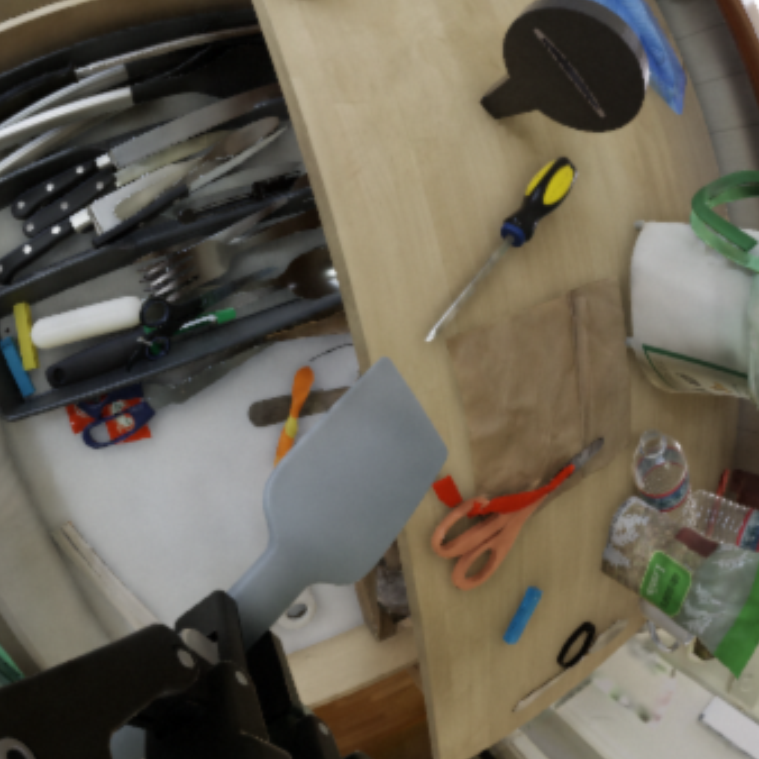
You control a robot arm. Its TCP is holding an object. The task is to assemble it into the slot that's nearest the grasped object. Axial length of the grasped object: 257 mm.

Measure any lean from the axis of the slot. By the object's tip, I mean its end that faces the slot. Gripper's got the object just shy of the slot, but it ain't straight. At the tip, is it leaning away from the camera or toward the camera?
Away

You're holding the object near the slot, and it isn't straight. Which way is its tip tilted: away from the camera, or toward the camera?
away

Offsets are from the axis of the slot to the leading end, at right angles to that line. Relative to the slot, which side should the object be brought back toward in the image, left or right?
Left
